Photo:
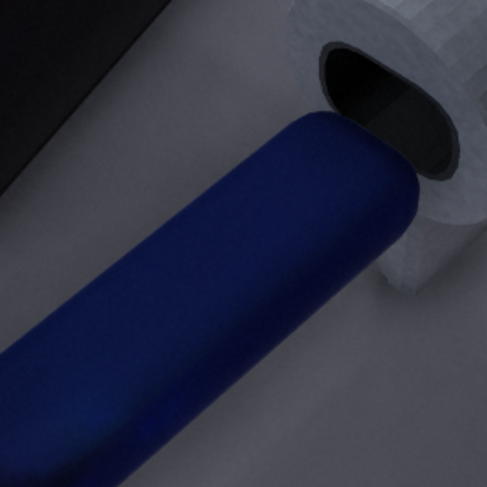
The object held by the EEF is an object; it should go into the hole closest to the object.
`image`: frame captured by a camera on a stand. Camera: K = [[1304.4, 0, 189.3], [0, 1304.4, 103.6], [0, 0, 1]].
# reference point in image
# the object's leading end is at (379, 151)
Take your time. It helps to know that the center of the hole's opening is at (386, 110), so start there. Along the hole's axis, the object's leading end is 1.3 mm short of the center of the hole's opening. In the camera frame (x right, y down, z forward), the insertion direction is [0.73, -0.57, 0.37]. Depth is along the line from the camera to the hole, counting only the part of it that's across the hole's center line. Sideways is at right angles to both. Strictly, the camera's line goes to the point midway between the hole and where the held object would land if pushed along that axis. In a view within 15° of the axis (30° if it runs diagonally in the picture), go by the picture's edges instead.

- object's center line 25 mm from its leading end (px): (225, 280)
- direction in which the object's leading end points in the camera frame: [0.74, -0.56, 0.38]
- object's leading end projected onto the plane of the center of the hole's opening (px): (386, 145)
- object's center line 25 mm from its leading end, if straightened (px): (227, 283)

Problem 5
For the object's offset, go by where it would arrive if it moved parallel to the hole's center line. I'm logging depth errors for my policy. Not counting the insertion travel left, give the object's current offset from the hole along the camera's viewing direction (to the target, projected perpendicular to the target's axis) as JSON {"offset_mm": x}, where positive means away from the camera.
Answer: {"offset_mm": 5.6}

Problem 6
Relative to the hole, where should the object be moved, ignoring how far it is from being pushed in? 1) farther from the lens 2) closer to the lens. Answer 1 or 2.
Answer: 2

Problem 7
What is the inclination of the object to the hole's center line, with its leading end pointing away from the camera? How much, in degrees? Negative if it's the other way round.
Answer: 1

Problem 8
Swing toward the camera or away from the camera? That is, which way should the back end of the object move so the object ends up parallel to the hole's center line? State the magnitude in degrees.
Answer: 1° away

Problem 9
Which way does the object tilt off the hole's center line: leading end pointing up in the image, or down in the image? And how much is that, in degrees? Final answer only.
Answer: 1° down

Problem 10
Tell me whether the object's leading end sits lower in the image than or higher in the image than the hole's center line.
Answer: lower
